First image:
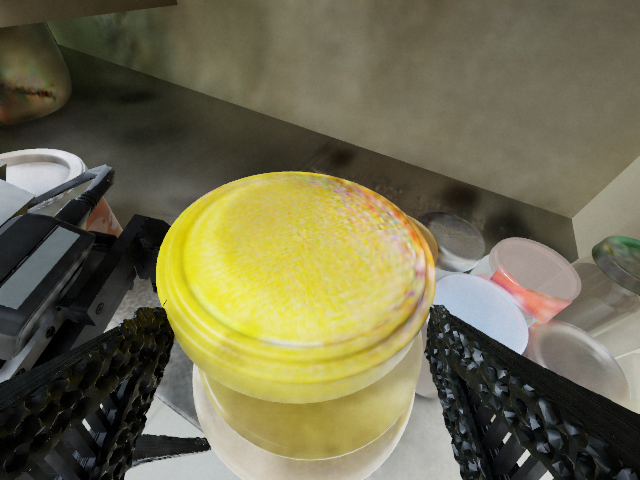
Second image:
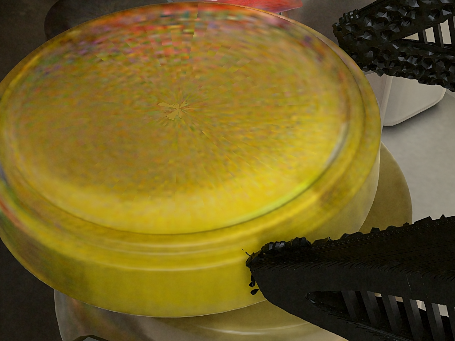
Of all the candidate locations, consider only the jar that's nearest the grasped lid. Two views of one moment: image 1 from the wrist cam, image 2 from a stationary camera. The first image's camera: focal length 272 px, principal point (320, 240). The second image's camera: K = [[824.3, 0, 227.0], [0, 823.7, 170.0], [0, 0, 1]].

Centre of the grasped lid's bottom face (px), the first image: (301, 267)
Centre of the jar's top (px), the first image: (310, 313)
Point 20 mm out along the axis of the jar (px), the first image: (313, 292)
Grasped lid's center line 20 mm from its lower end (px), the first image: (303, 238)
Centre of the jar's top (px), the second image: (240, 190)
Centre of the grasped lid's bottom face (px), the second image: (183, 158)
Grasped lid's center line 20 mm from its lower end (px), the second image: (178, 108)
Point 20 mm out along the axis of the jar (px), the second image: (243, 146)
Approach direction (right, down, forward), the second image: [-0.03, 0.68, 0.73]
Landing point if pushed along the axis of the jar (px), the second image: (184, 189)
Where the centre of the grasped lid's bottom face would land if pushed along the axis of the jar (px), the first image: (300, 283)

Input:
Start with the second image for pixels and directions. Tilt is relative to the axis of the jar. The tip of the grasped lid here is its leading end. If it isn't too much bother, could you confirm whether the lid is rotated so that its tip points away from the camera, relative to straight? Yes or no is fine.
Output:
No

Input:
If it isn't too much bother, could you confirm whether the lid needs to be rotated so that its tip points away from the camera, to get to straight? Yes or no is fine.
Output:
Yes

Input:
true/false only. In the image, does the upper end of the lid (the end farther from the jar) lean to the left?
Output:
true
